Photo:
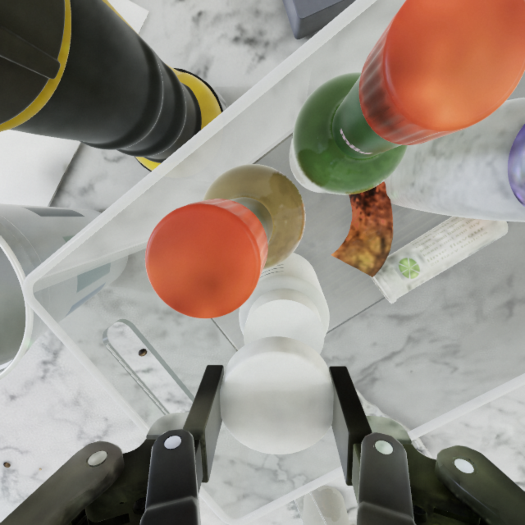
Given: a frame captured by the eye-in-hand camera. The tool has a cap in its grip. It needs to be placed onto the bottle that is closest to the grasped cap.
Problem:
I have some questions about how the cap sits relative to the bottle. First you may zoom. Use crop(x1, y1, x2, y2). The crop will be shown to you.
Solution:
crop(180, 250, 410, 480)
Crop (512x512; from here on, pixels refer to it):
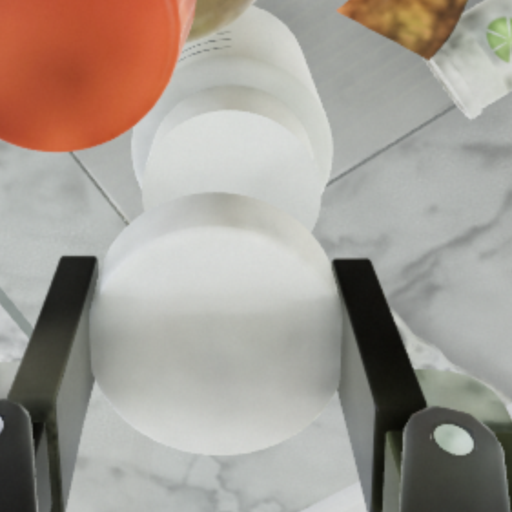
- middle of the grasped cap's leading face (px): [215, 300]
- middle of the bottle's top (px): [230, 195]
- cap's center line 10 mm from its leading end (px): [216, 334]
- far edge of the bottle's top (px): [227, 275]
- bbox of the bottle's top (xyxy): [141, 110, 321, 275]
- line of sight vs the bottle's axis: 27 degrees
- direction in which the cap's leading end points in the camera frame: [0.04, -0.22, 0.97]
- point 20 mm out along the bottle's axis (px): [229, 242]
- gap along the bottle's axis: 24.4 mm
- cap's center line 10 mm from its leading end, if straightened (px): [214, 334]
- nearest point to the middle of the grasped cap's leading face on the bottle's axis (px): [229, 254]
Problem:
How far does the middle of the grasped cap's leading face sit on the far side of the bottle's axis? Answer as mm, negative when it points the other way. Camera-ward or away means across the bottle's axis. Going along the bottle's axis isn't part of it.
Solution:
10.2
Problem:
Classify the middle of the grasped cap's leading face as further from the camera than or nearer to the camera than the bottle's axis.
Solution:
further
